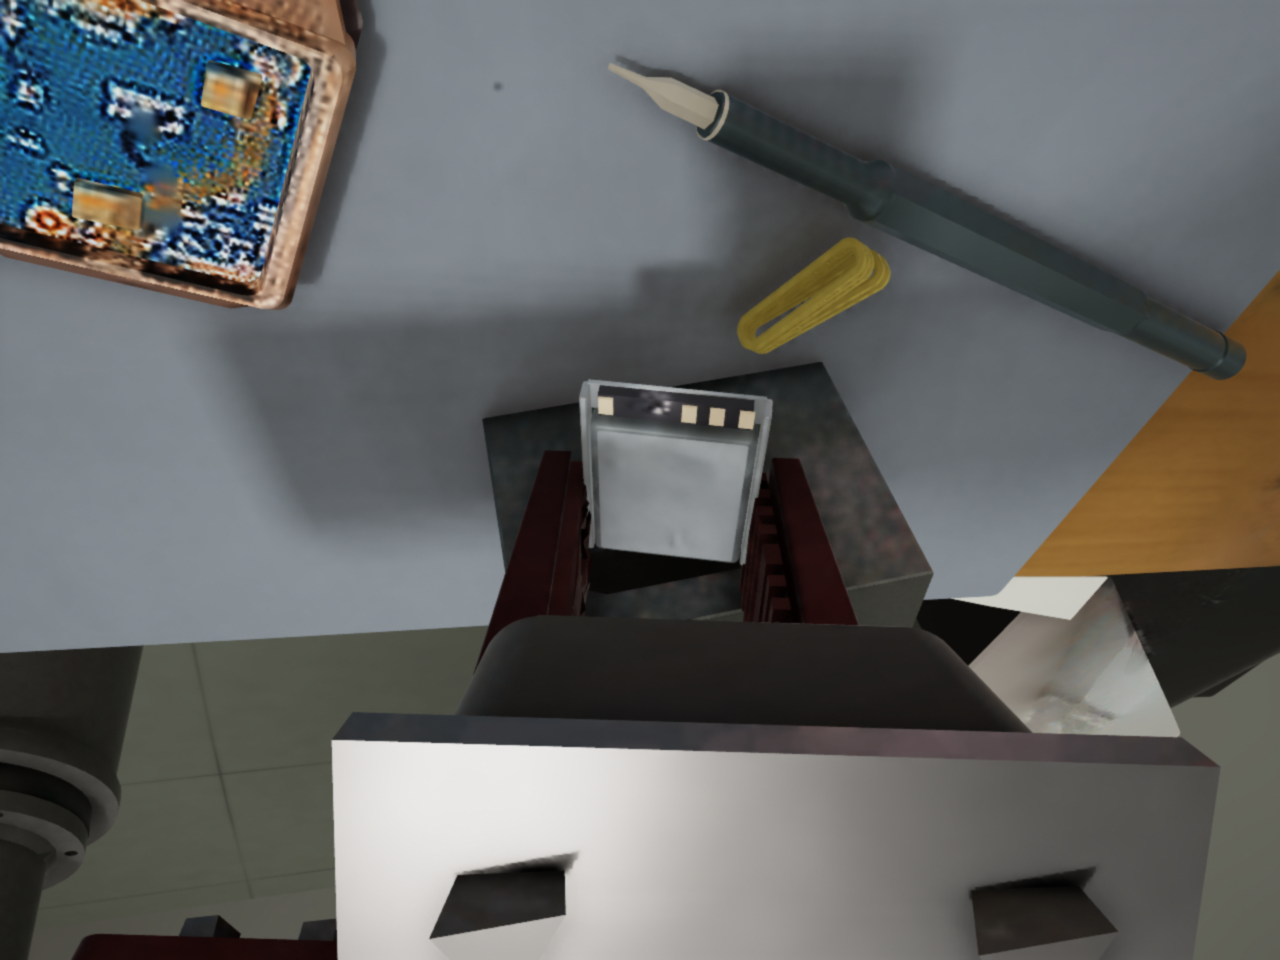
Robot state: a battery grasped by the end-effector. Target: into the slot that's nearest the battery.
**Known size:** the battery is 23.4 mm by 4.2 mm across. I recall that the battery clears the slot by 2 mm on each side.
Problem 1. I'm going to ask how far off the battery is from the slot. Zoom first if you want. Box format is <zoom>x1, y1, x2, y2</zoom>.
<zoom>470, 330, 880, 740</zoom>
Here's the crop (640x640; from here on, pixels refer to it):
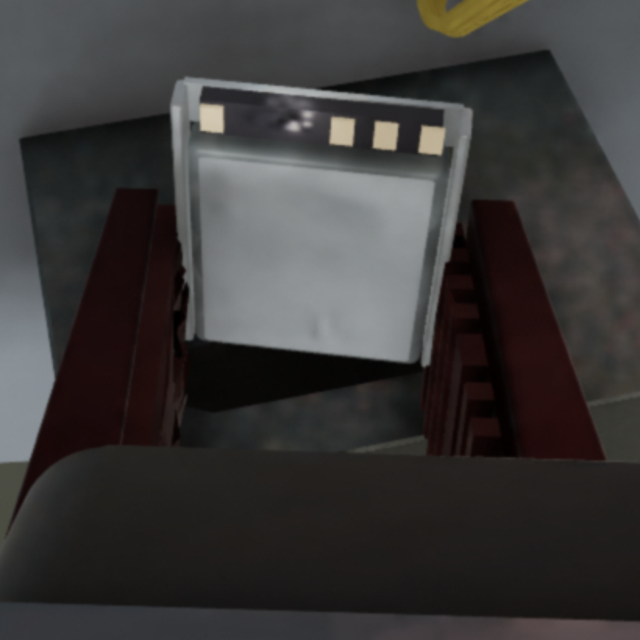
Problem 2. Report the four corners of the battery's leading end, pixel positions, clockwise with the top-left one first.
[188, 314], [433, 341], [430, 375], [181, 347]
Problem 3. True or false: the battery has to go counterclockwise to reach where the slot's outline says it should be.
True.
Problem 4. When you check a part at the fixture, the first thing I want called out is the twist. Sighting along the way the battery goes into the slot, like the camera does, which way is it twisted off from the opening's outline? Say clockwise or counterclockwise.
clockwise
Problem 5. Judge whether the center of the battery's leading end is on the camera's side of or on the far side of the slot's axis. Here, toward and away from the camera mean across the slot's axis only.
Camera's side
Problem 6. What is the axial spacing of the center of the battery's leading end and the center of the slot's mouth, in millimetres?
7.5 mm
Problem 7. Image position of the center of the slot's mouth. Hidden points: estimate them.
[310, 358]
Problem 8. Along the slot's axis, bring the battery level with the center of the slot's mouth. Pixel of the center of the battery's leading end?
[307, 389]
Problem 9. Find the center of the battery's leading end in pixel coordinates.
[307, 344]
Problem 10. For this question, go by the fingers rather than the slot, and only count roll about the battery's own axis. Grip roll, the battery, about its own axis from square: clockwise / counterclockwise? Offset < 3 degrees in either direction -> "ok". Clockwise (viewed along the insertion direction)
Clockwise
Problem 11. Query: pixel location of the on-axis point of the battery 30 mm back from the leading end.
[320, 115]
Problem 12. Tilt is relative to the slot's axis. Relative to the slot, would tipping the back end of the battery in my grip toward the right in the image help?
No
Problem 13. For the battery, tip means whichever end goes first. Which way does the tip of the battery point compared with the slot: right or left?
Left
